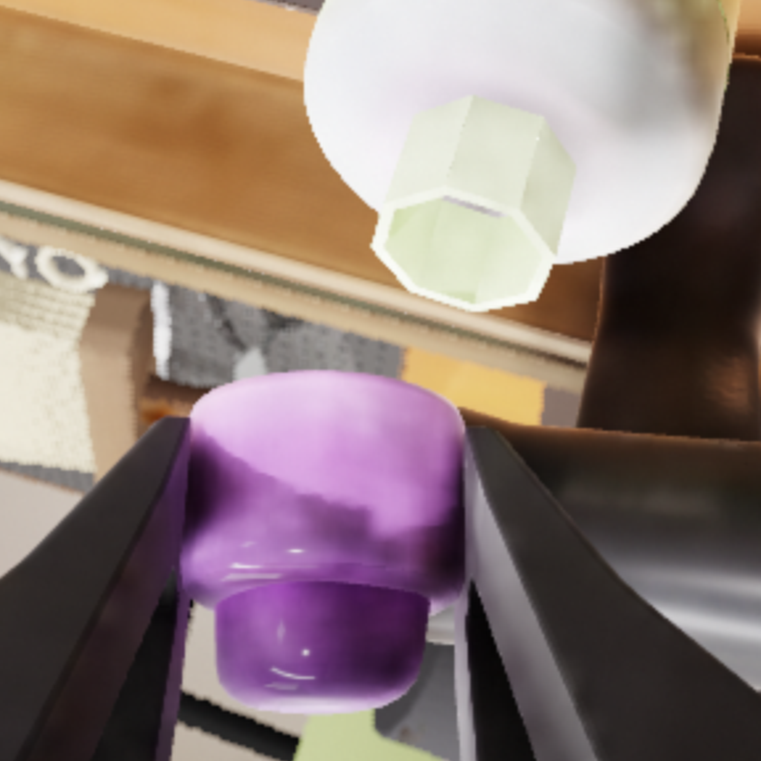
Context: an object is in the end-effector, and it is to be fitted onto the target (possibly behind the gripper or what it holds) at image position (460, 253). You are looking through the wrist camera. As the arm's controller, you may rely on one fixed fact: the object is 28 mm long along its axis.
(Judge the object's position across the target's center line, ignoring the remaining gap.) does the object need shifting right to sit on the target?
yes
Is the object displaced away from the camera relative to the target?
No
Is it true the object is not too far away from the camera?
Yes
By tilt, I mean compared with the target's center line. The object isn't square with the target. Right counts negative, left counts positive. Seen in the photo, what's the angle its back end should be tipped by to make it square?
17°
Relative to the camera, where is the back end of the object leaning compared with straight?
Away from the camera
